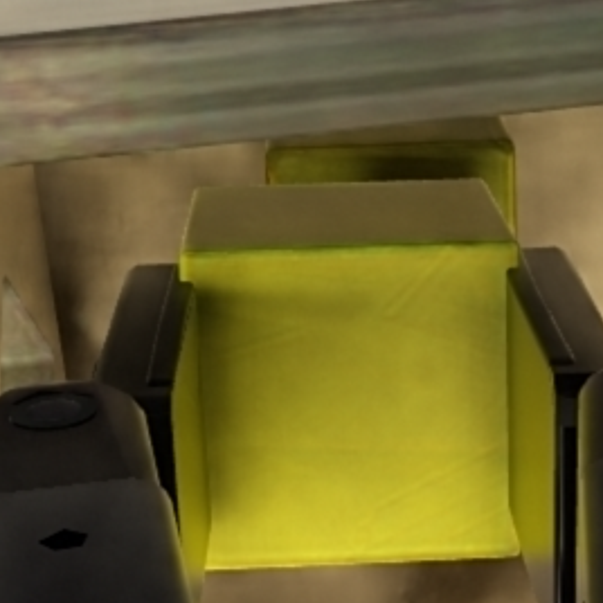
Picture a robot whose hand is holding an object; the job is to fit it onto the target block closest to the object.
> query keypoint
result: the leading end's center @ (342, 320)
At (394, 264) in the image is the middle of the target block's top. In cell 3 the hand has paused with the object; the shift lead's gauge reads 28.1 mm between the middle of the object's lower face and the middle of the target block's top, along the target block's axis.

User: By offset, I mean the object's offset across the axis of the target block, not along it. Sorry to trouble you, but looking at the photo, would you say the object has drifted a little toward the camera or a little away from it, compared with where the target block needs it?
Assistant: toward

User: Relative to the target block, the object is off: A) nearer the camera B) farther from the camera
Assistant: A

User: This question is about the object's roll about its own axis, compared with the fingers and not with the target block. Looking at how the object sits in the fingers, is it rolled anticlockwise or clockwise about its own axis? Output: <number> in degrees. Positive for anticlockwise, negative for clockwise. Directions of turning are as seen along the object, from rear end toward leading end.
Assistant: -0.1

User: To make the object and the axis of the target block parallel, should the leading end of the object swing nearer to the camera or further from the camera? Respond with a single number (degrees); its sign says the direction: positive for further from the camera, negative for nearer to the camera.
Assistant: -4.5

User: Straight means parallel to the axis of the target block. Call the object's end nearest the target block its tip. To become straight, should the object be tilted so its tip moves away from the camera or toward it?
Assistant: It should be tilted so its tip moves toward the camera.

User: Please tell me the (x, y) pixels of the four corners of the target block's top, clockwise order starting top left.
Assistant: (263, 150), (517, 140), (520, 374), (275, 386)

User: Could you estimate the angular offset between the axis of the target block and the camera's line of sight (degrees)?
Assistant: 18.9°

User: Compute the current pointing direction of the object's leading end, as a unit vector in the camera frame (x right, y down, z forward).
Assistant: [-0.07, -0.18, 0.98]

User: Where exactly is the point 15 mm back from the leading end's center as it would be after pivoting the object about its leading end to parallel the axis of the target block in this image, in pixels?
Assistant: (346, 376)

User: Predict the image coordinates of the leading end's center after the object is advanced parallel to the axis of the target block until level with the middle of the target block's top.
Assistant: (338, 236)
